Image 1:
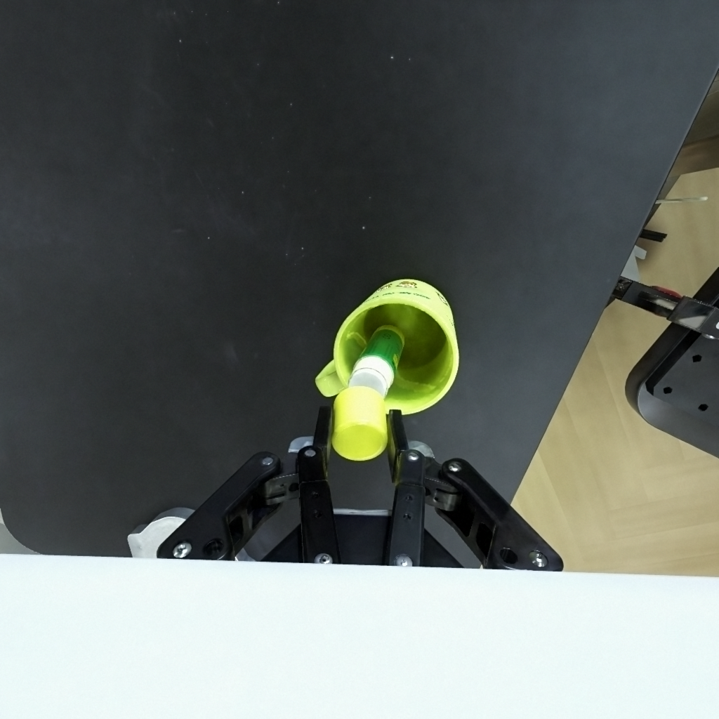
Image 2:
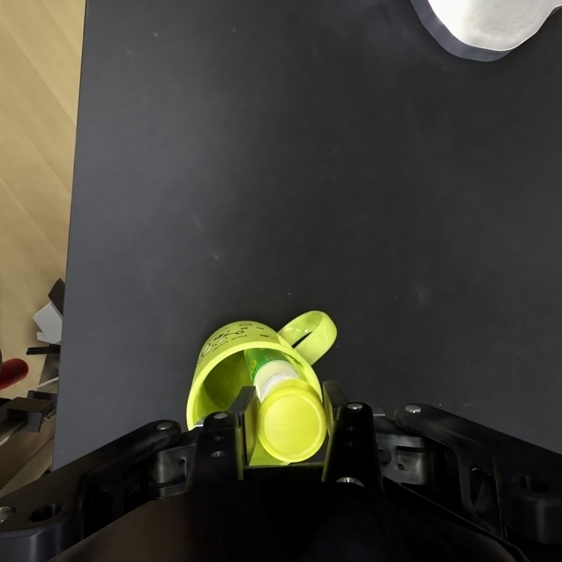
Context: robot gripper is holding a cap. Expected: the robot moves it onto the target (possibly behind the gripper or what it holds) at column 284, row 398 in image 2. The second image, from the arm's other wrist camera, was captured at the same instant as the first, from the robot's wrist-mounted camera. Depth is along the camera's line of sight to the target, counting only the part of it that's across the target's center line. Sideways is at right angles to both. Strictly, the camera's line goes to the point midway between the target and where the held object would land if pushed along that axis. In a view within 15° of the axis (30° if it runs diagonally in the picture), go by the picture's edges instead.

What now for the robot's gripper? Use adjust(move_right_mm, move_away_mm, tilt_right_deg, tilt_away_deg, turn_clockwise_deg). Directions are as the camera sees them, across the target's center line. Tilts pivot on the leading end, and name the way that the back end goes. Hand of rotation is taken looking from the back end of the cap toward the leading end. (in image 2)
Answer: adjust(-0.9, 1.6, 7, 16, 0)
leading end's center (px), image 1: (359, 406)
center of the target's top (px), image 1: (366, 389)
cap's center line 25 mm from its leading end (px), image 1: (359, 436)
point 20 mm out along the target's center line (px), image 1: (359, 403)
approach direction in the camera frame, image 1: [0.21, -0.34, 0.92]
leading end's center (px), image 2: (292, 409)
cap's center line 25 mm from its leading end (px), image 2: (291, 422)
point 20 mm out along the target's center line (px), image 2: (292, 413)
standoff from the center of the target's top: 20.1 mm
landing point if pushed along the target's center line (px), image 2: (284, 395)
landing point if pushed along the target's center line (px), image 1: (365, 392)
